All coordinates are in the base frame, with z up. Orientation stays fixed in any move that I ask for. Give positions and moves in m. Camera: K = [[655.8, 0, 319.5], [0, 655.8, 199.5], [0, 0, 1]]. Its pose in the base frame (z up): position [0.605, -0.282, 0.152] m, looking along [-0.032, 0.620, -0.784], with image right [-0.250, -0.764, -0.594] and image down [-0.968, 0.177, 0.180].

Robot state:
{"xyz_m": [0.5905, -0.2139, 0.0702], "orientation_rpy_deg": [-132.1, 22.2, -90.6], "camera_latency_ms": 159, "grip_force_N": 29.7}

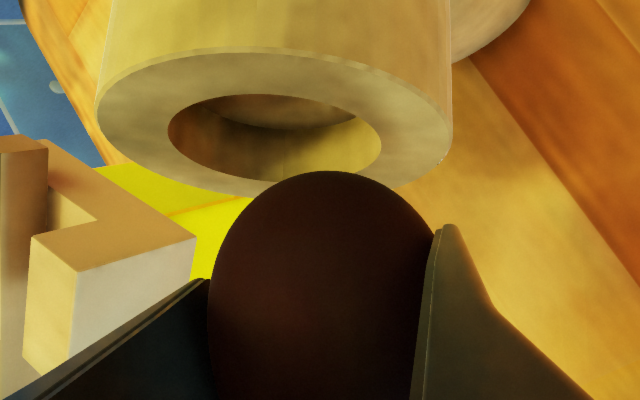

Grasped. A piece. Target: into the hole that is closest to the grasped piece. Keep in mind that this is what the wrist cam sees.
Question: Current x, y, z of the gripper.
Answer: [0.5905, -0.2139, 0.0702]

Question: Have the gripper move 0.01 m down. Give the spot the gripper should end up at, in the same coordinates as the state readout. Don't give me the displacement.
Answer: [0.5905, -0.2139, 0.0602]

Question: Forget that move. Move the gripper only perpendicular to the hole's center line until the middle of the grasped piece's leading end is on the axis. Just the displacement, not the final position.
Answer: [0.0001, 0.0088, 0.0003]
